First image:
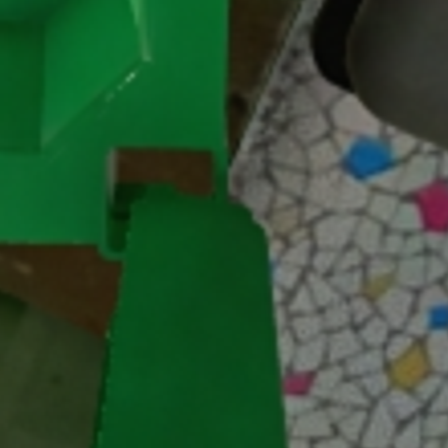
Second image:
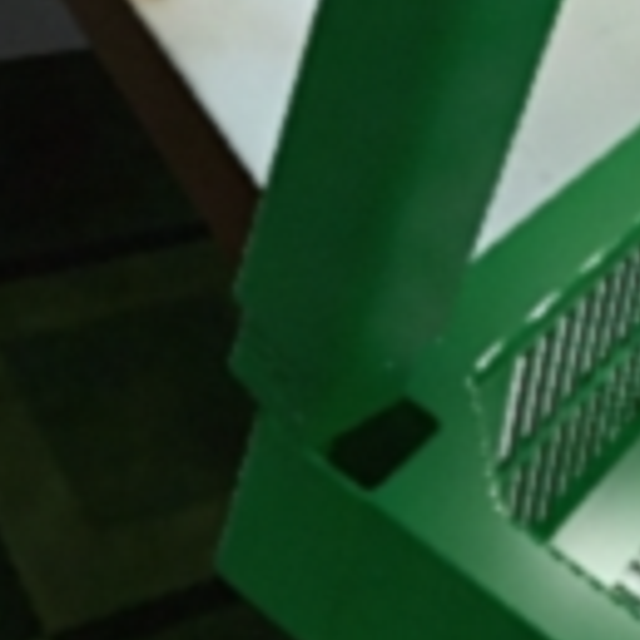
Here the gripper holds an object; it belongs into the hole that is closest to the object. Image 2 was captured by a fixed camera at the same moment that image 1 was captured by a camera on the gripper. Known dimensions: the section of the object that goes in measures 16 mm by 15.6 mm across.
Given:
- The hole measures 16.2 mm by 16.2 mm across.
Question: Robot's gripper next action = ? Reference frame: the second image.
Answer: Twist the object 9.8 deg counterclockwise, as seen from its tail end. Move the object 6 mm right and 2 mm away from the camera. Then guide it straight in.

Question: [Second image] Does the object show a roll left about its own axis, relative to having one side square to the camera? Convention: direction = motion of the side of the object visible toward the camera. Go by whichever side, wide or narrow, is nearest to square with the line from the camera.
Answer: yes
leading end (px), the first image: (190, 246)
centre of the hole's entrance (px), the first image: (162, 201)
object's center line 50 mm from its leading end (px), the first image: (185, 397)
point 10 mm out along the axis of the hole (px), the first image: (160, 224)
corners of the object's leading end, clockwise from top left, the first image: (146, 186), (254, 206), (232, 305), (127, 286)
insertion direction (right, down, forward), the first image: [-0.03, -0.36, 0.93]
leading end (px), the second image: (312, 383)
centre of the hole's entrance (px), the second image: (356, 420)
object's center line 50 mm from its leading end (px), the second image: (421, 42)
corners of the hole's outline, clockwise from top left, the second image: (266, 414), (344, 351), (444, 425), (369, 495)
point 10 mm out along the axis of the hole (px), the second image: (376, 358)
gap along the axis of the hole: 5 mm
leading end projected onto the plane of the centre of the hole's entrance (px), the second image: (303, 412)
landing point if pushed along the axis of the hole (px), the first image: (190, 235)
